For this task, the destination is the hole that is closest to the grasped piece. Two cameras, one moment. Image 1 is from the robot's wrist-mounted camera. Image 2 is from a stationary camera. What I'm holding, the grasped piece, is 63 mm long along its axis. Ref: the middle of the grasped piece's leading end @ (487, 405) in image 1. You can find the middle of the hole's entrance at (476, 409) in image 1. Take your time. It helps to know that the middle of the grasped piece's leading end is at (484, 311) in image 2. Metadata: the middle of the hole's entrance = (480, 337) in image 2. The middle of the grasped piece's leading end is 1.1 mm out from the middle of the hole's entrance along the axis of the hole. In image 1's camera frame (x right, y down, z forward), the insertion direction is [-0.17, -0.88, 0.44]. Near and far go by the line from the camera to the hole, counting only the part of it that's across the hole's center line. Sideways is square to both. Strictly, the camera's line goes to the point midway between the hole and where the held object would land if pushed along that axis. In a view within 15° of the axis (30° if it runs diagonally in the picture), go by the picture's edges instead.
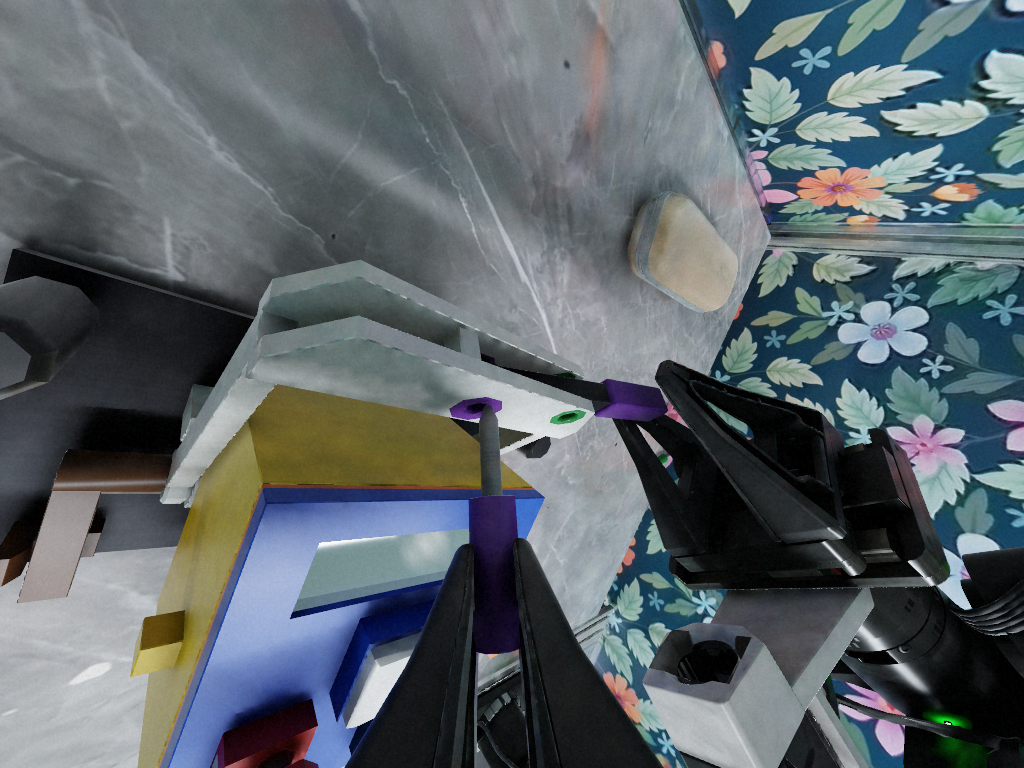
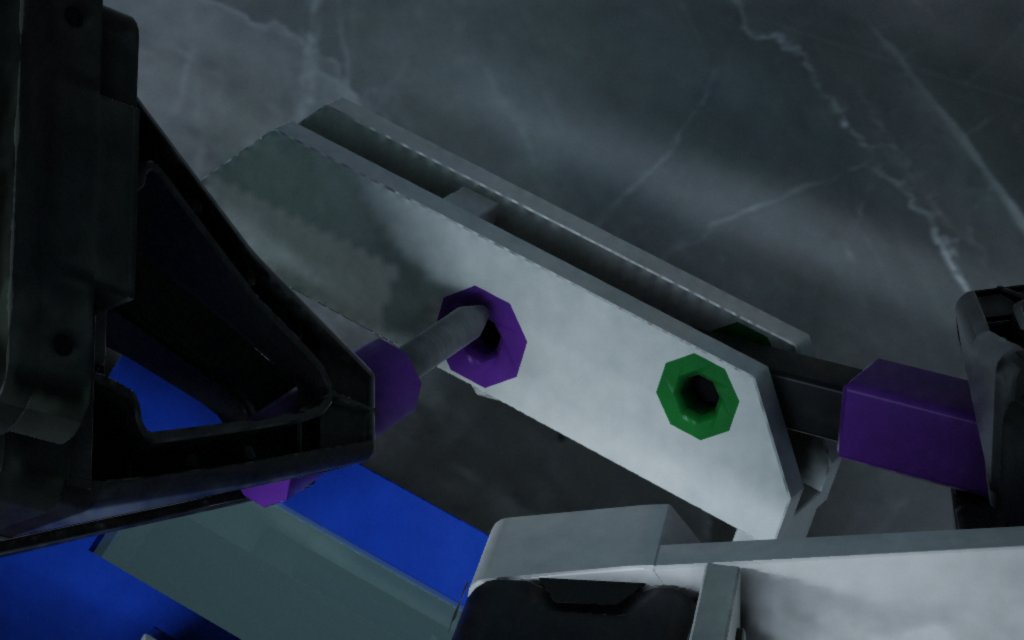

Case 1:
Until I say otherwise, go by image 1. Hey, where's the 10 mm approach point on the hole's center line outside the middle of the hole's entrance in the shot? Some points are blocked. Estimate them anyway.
(480, 437)

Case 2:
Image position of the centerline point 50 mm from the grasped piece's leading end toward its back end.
(496, 585)

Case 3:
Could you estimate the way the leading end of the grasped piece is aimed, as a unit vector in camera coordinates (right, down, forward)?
[-0.07, -0.91, 0.41]

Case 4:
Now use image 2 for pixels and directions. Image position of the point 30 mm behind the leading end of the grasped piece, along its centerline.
(380, 381)

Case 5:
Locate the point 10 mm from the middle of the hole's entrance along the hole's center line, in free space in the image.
(450, 356)

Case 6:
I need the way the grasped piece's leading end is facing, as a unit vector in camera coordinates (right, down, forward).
[0.55, -0.38, 0.75]

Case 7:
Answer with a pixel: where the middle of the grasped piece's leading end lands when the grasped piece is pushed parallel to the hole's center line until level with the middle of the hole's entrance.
(487, 309)

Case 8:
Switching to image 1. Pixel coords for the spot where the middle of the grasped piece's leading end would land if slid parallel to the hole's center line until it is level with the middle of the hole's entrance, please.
(487, 402)

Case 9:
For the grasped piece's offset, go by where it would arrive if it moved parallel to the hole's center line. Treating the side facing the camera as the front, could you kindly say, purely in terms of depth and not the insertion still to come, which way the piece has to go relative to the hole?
Toward the back

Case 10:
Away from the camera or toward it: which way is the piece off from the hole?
toward

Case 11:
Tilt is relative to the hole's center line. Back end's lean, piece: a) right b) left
b

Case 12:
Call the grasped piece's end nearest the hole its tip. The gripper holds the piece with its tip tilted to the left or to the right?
The tip is tilted to the right.

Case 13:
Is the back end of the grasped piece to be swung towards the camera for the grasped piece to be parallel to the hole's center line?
Yes

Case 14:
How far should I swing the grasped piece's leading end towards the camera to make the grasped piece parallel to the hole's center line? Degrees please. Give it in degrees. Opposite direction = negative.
-2.5

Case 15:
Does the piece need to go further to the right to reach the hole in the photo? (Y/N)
N

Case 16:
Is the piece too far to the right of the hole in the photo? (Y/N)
Y
